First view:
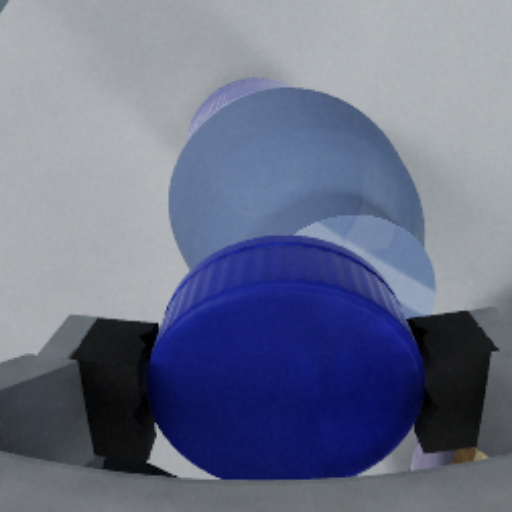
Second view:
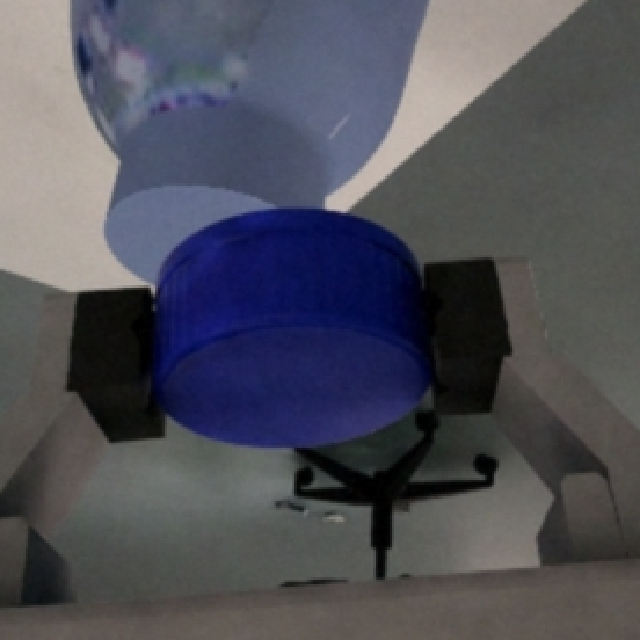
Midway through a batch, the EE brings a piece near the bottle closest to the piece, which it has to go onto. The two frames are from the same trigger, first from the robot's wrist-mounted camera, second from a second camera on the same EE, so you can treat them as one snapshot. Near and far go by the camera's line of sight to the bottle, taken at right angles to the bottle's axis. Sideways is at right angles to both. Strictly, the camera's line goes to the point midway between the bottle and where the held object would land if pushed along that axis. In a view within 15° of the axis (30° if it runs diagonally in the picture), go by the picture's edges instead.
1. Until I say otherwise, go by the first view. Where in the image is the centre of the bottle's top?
(349, 301)
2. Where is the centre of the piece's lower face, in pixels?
(283, 342)
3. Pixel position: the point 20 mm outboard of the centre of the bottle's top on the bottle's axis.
(382, 350)
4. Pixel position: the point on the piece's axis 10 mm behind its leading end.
(284, 374)
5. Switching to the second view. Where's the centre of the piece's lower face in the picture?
(290, 289)
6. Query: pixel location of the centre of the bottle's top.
(212, 250)
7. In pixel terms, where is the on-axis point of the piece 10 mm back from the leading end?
(293, 346)
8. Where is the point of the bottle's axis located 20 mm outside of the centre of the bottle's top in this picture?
(195, 360)
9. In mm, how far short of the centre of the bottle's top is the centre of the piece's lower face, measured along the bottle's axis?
8.9 mm
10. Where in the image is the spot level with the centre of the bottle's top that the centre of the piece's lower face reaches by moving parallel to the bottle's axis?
(294, 242)
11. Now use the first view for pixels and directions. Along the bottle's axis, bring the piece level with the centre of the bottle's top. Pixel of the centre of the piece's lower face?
(276, 320)
